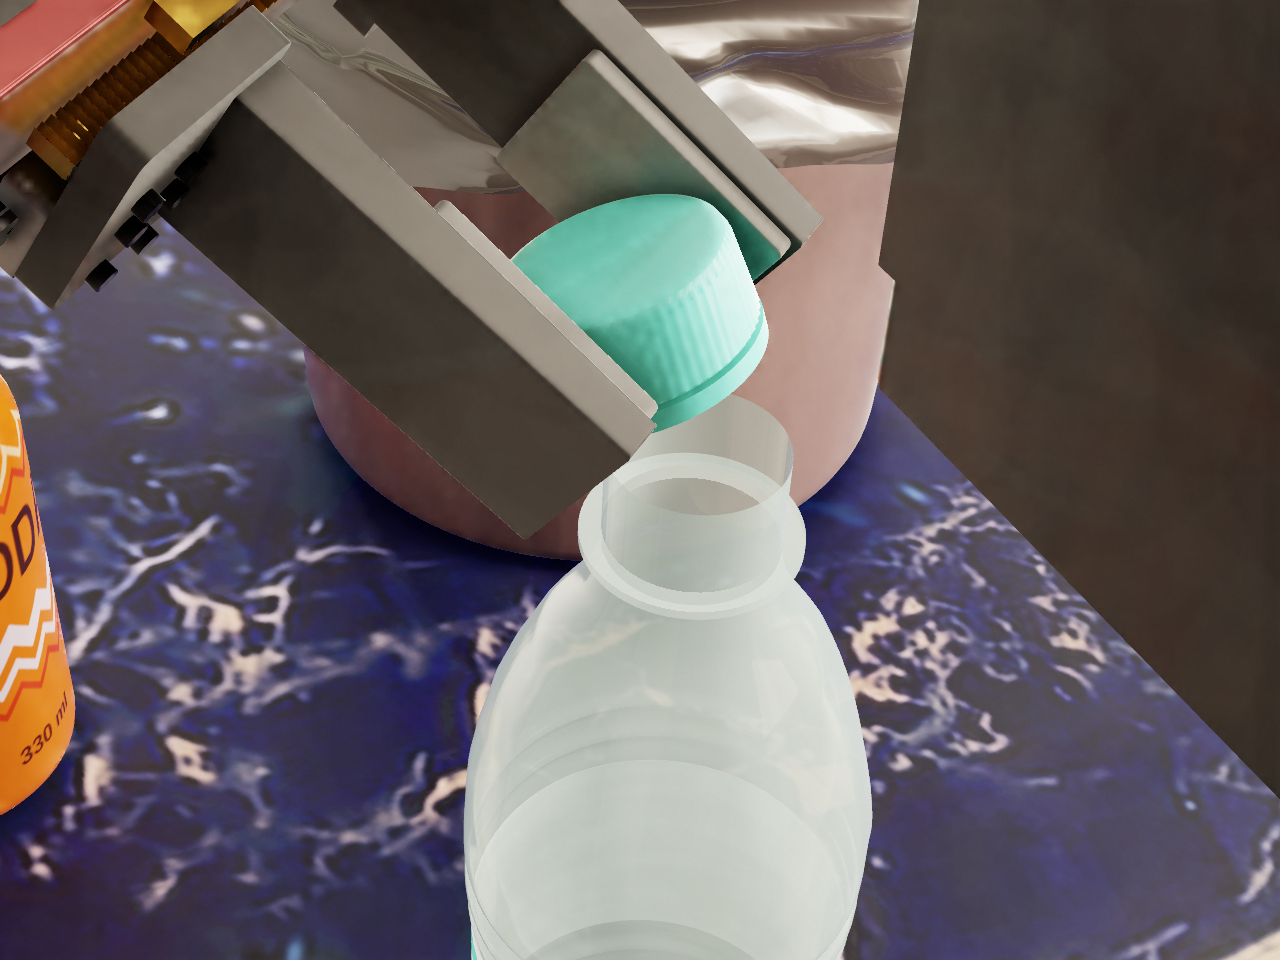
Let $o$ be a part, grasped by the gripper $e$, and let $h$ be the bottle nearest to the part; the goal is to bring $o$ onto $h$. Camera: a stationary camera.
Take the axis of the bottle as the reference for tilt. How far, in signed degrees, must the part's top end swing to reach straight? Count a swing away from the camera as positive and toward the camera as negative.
-6°
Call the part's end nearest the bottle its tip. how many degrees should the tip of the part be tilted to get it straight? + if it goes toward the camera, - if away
-6°
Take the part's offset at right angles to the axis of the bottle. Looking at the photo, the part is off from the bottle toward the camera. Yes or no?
No
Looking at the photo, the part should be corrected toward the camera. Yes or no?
Yes
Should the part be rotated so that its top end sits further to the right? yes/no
yes
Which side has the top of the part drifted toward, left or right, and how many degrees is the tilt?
Left, 21°
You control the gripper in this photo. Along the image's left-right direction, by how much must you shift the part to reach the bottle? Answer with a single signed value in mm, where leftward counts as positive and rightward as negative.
-7.9 mm
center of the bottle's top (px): (692, 526)
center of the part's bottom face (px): (647, 363)
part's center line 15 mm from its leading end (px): (610, 269)
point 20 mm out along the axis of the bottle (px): (702, 419)
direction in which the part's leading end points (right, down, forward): [0.31, 0.77, 0.55]
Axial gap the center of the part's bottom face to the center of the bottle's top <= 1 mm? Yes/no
no
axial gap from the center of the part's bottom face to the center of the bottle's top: 28.0 mm
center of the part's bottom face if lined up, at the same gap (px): (706, 373)
